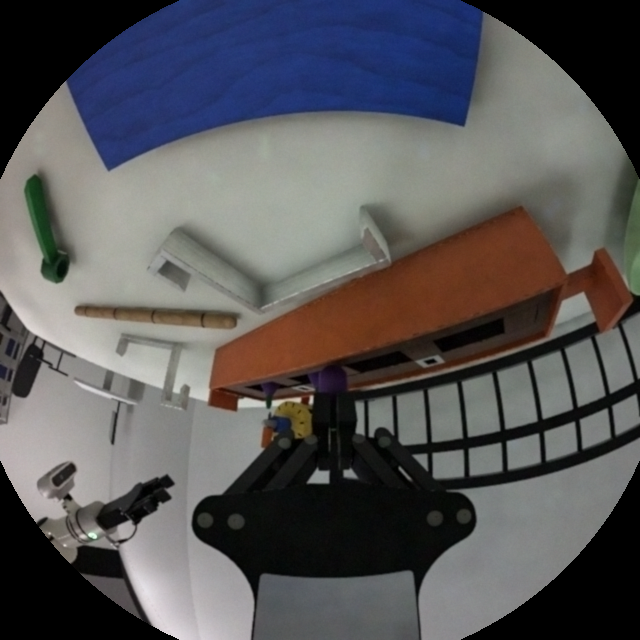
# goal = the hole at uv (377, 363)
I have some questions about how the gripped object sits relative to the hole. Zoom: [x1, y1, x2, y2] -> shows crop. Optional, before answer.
[220, 280, 490, 550]
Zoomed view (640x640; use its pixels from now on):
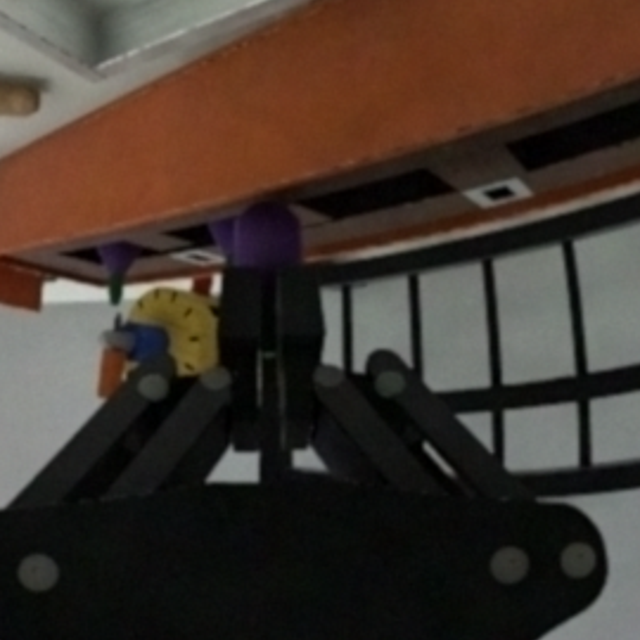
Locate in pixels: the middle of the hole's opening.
(373, 198)
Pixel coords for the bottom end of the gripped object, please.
(267, 211)
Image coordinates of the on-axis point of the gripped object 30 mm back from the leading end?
(268, 336)
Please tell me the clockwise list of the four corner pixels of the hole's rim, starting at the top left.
(284, 203), (424, 166), (461, 192), (333, 222)
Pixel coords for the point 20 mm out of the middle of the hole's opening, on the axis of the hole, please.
(378, 281)
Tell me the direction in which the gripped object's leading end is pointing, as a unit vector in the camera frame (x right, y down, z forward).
[0.02, -0.76, 0.65]
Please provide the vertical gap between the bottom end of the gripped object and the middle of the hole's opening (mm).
3.5 mm
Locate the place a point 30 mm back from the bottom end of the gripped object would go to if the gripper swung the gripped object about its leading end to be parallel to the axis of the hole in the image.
(266, 341)
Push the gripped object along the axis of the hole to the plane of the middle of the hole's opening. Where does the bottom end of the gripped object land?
(267, 197)
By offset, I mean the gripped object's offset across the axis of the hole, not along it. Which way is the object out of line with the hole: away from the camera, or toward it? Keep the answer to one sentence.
It is out of line toward the camera.
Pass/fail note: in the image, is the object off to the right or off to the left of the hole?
Off to the left
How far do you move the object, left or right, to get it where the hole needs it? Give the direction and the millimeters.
24.9 mm right
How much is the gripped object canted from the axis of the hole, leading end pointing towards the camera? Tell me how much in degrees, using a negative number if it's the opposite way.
-12
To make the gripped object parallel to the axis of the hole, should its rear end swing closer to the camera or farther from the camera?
farther
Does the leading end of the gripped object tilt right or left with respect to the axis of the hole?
left
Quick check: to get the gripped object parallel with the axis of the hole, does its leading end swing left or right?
right
